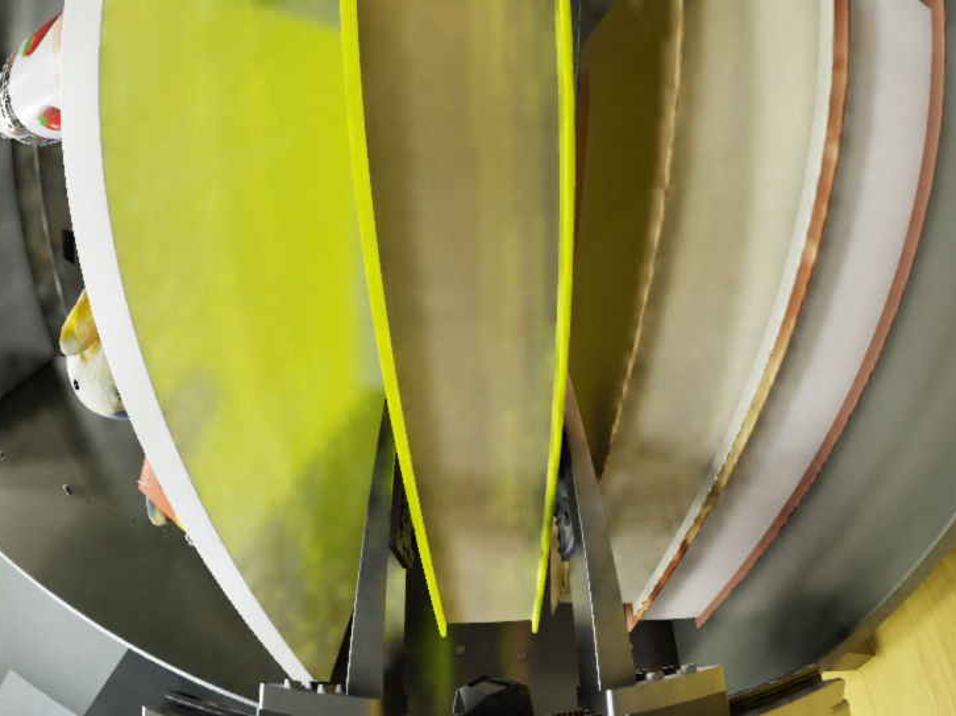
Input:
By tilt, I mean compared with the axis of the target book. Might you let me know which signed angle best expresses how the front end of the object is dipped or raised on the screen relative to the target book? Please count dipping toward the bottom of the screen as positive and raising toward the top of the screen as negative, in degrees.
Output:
-7°

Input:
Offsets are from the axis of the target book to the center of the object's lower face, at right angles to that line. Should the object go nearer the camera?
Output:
No

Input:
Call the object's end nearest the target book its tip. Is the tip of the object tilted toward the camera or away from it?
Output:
away

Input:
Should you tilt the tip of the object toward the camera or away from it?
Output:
toward

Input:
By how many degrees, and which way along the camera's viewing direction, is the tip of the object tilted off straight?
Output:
5° away from the camera
